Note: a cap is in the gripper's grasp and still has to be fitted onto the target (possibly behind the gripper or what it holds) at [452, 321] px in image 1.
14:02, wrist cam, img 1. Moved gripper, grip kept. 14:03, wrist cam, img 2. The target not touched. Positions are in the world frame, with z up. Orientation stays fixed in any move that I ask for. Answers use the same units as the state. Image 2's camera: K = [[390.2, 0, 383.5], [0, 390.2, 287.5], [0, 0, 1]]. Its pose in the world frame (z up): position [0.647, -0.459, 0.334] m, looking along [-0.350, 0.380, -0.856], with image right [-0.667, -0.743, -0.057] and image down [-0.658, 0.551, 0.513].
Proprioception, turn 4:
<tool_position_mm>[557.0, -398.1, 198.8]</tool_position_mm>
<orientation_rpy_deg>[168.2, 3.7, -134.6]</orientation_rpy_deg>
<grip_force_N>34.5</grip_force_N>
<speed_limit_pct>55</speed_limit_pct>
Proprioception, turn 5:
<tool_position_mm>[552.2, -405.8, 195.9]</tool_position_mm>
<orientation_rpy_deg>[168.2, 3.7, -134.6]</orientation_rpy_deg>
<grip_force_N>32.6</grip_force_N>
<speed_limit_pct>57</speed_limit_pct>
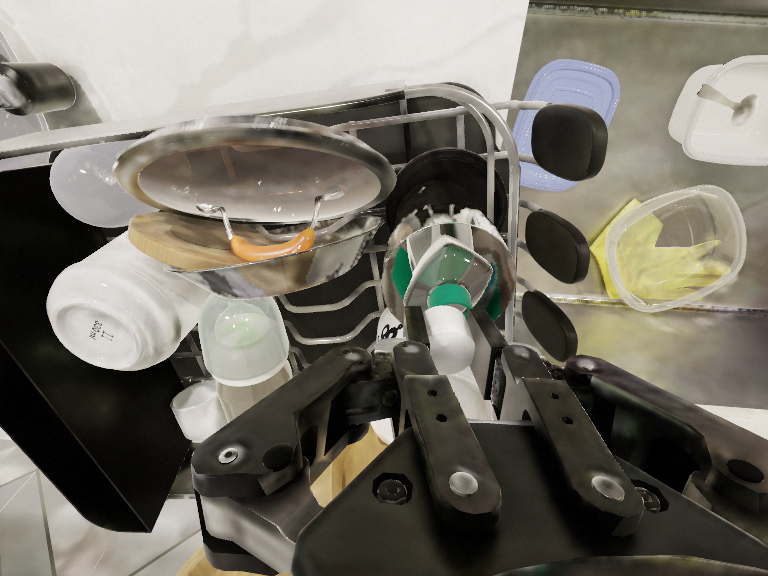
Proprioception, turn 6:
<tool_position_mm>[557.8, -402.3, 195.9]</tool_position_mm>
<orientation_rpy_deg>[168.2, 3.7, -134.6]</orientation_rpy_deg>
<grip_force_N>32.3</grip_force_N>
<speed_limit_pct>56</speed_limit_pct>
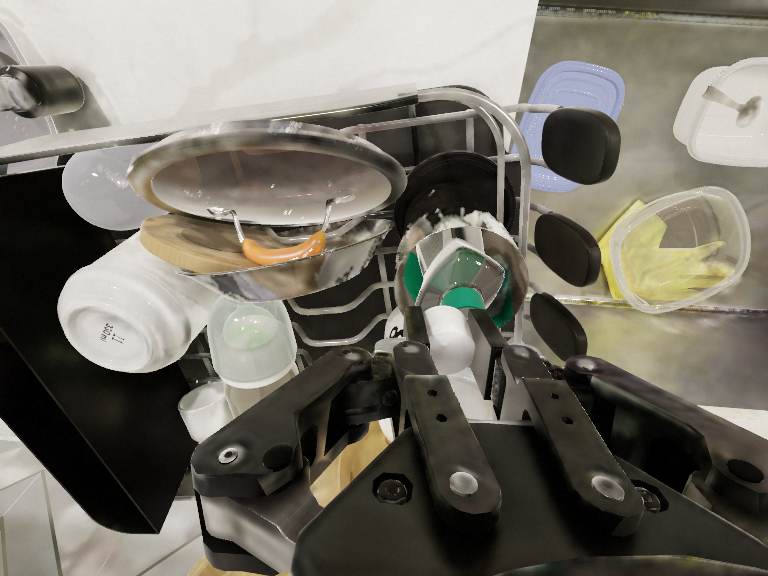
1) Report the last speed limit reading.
56%
